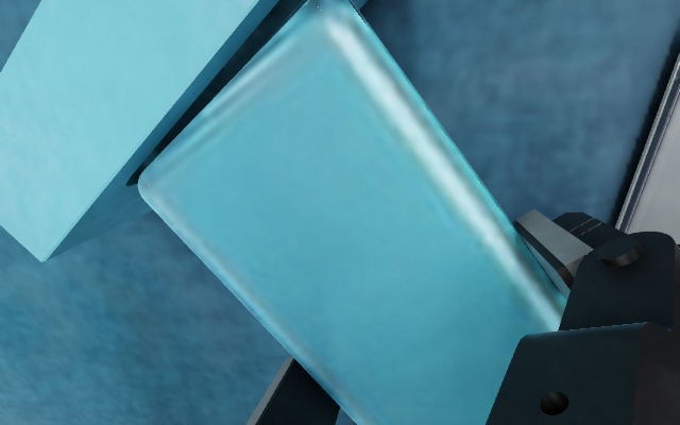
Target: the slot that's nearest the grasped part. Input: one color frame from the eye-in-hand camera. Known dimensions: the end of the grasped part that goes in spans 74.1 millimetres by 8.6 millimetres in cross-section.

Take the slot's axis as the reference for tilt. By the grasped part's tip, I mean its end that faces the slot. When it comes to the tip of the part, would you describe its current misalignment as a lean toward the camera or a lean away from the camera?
Toward
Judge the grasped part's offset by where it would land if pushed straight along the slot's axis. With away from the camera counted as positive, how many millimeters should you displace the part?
2.6 mm
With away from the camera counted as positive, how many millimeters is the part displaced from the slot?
-2.6 mm
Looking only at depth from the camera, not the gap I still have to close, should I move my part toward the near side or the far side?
Toward the far side.
